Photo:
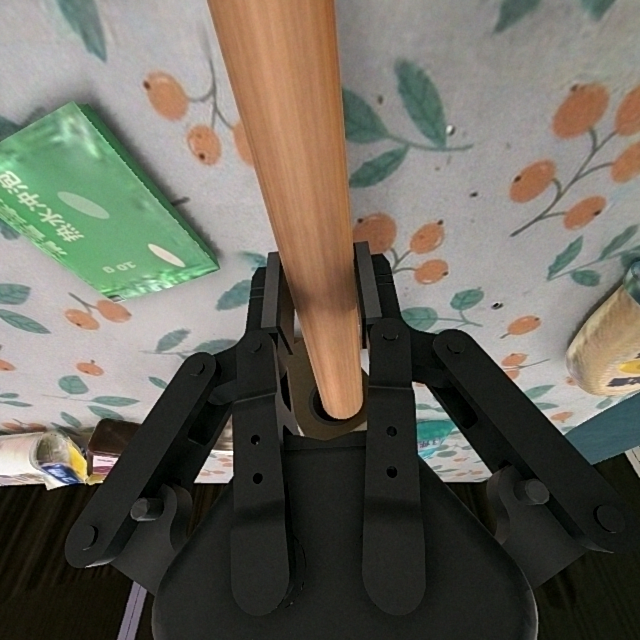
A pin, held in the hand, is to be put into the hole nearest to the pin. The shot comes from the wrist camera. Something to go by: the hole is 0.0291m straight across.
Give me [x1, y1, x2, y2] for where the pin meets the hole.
[270, 330, 410, 470]
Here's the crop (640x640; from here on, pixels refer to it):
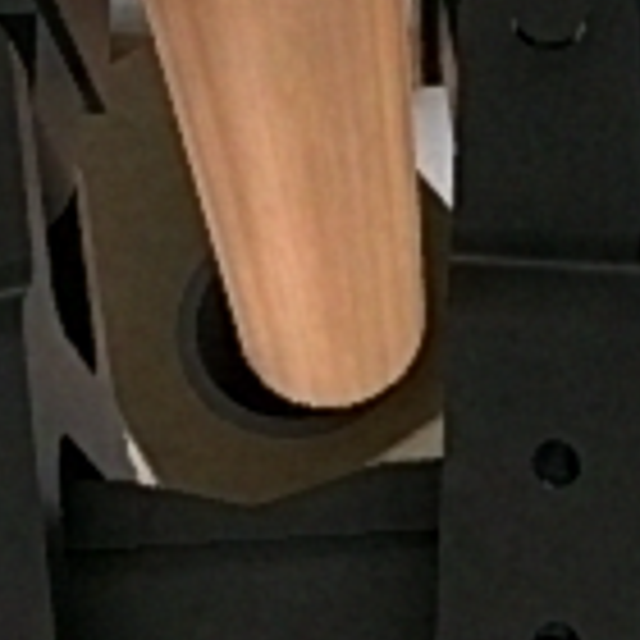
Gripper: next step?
Move the pin 0.53 cm left and 0.23 cm away from the camera. Then push it straight in.
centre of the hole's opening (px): [294, 321]
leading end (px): [331, 319]
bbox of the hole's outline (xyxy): [195, 231, 394, 417]
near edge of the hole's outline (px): [312, 417]
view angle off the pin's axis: 27°
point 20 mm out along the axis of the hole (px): [279, 255]
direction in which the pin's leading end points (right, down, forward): [0.14, 0.66, 0.74]
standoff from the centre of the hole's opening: 0.28 cm
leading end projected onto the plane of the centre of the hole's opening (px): [332, 328]
